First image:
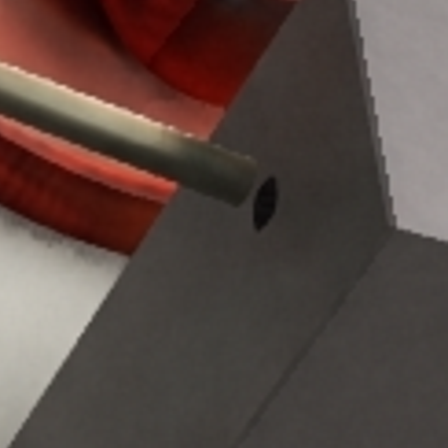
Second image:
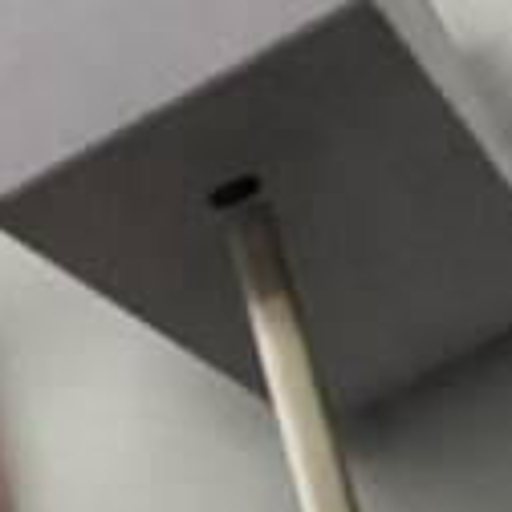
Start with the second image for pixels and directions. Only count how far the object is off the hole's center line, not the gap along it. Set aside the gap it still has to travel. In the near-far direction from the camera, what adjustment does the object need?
Move it farther from the camera.
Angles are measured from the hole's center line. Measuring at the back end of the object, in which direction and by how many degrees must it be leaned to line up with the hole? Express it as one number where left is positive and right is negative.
-7°
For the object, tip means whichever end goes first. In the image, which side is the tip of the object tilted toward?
Right
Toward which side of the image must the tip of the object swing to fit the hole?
Left
